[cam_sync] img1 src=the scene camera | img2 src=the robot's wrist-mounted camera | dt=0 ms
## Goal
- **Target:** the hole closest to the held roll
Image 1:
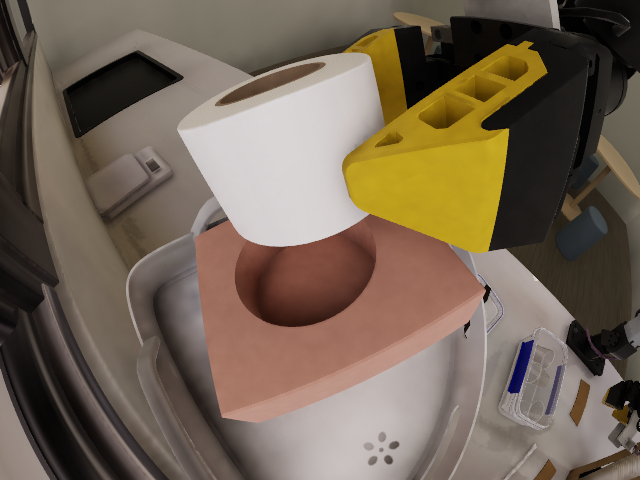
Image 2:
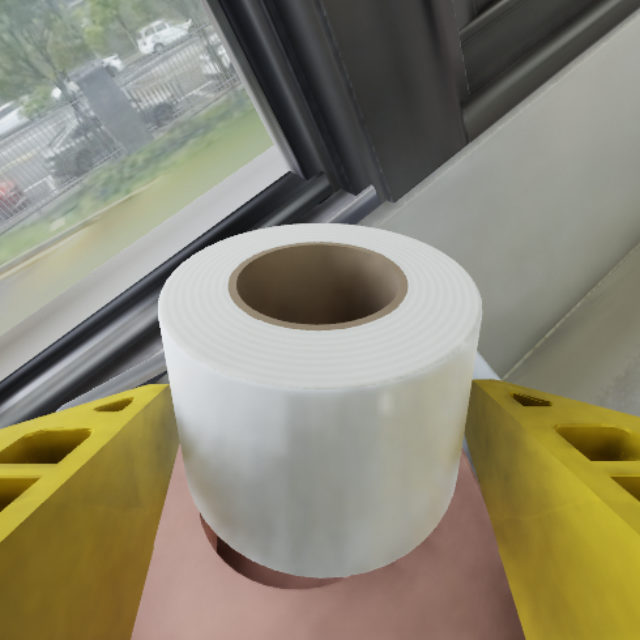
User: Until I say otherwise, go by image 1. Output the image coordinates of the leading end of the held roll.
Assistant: (308, 185)
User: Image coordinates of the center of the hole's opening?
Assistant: (301, 256)
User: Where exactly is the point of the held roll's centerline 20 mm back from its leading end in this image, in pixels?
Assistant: (291, 139)
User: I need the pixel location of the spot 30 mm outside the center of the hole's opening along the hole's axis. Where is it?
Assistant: (277, 208)
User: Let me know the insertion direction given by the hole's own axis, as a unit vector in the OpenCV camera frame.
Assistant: [0.24, 0.61, 0.75]
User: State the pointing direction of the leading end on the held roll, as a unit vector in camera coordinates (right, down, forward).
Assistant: [0.28, 0.69, 0.67]
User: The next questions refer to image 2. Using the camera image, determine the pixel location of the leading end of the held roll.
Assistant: (318, 429)
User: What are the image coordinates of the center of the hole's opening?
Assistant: (305, 463)
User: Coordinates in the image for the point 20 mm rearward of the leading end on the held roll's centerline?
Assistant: (318, 363)
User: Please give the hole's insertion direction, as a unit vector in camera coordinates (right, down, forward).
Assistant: [0.15, 0.92, 0.36]
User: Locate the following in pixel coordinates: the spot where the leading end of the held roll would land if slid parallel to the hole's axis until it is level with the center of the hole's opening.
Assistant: (332, 507)
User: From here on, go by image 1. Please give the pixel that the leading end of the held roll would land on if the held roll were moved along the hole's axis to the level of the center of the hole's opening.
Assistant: (325, 232)
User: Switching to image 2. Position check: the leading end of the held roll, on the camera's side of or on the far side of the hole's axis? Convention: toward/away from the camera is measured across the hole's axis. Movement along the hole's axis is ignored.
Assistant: Camera's side
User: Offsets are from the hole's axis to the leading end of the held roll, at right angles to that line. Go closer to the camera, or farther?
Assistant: Farther.
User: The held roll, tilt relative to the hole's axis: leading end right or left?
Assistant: Left
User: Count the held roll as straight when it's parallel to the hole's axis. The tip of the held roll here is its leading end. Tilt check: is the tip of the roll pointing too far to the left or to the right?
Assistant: left
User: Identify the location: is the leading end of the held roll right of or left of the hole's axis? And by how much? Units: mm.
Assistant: 5.4 mm right
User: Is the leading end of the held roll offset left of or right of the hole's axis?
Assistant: Right
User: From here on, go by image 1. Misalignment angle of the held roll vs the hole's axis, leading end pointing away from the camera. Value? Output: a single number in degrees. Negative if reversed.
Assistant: -7
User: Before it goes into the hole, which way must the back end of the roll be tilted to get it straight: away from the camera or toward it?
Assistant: The back end must be tilted 7° toward the camera.
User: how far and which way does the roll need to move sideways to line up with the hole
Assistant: 14.0 mm left
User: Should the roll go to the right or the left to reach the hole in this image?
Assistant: The left
